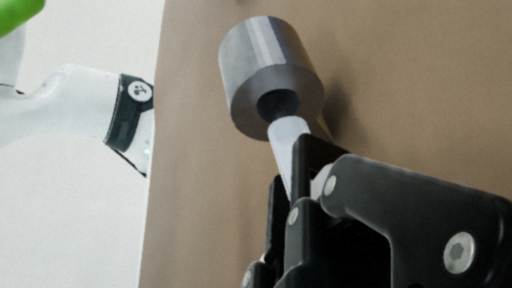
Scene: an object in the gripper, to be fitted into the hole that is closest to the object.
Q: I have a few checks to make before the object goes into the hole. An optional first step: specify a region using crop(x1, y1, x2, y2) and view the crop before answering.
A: crop(220, 70, 320, 170)
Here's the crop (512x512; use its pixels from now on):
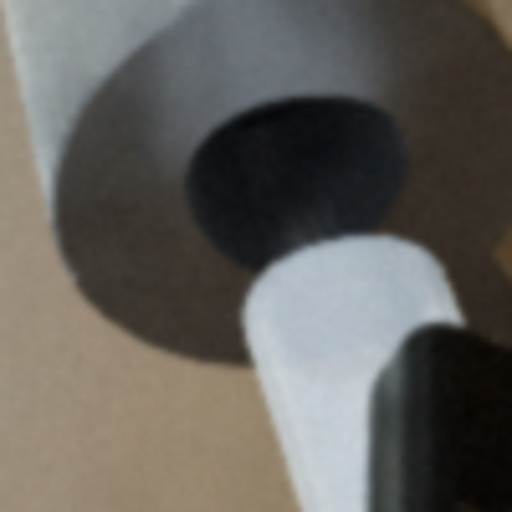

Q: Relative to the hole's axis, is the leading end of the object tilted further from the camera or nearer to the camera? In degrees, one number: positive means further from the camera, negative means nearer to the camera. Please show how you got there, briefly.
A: If it were straight, the object would be seen about 43° from end-on
It's seen about 42° from end-on
Its rear end leans 43 - 42 = 1° nearer to the camera, so its leading end points further from the camera
Answer: 1

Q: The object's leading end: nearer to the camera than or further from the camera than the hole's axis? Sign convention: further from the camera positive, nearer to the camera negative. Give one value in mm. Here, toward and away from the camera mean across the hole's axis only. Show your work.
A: Leading end at [344, 313], hole at [297, 184]
Gap along the axis ≈ 12.5 mm
Pushed straight in, it lands at [309, 212]
Its miss has a component of 29.8 px further from the camera
Scale that way ≈ 9.6 px/mm
Offset = 29.8 / 9.6 = 3.1 mm
Answer: 3.1
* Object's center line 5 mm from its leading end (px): [359, 356]
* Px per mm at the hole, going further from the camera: 9.7
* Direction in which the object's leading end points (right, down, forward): [-0.17, -0.65, 0.74]
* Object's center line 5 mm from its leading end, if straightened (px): [359, 357]
